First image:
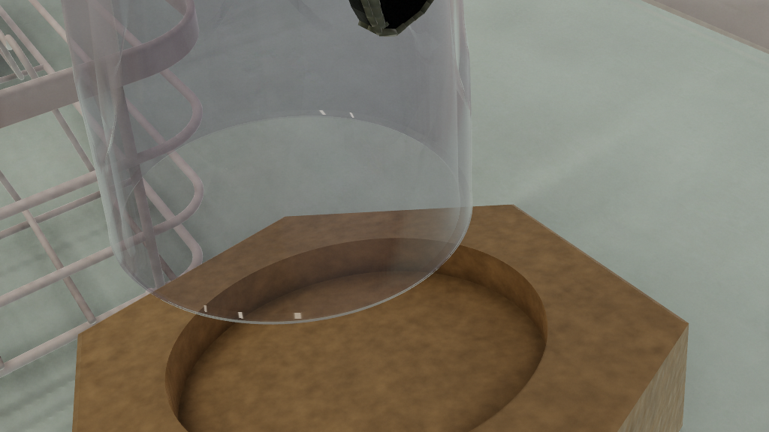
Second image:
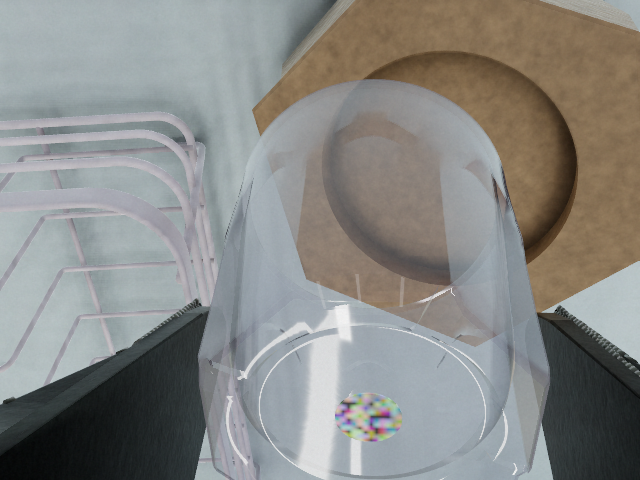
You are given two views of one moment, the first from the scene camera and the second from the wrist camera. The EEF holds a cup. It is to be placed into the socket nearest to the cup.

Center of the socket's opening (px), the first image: (355, 327)
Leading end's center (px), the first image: (294, 201)
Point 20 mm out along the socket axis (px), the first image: (340, 250)
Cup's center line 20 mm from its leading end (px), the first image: (287, 124)
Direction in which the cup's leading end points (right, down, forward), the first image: [0.01, 0.80, 0.60]
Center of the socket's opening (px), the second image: (441, 179)
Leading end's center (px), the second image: (372, 207)
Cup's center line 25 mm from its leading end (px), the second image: (371, 248)
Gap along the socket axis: 26.8 mm
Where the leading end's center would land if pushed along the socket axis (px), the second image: (390, 174)
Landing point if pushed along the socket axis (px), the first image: (315, 299)

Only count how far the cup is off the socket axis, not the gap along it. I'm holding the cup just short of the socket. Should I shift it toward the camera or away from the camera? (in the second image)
I should shift it toward the camera.

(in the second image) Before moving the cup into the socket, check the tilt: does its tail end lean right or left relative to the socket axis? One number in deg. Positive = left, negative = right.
-12.6

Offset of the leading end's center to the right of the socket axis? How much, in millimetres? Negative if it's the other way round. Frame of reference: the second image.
-16.5

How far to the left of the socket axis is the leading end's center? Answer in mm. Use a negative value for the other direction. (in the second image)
16.5

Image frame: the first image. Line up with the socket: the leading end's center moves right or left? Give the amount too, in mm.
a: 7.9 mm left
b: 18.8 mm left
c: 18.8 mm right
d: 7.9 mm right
d

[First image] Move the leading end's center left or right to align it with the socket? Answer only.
Right
